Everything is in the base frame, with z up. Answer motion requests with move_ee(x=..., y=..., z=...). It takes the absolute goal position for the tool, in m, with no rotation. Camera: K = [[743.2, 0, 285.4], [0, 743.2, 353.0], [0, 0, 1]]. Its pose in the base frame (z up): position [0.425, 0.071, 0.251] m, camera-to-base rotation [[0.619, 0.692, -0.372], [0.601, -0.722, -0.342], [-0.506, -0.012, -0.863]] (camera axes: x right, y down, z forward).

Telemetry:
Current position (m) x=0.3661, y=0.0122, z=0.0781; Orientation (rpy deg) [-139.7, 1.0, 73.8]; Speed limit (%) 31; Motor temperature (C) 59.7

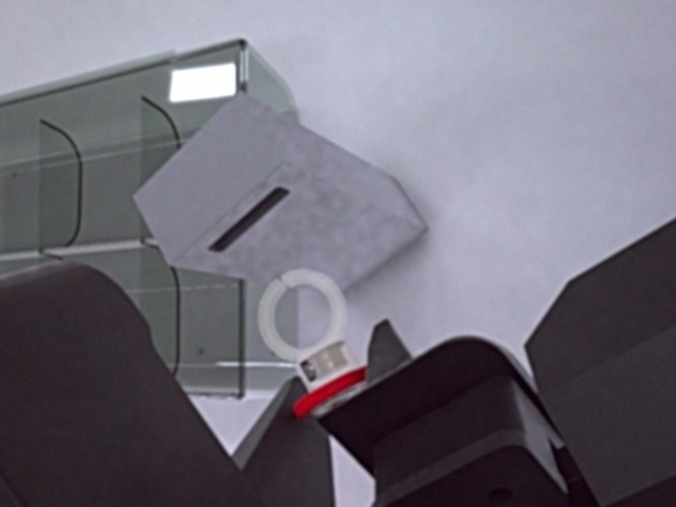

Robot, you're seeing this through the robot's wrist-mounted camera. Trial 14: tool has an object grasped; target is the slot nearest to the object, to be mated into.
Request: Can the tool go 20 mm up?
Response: move_ee(x=0.3661, y=0.0122, z=0.0981)
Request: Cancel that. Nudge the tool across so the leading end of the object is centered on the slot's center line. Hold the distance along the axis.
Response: move_ee(x=0.3661, y=0.0122, z=0.0781)
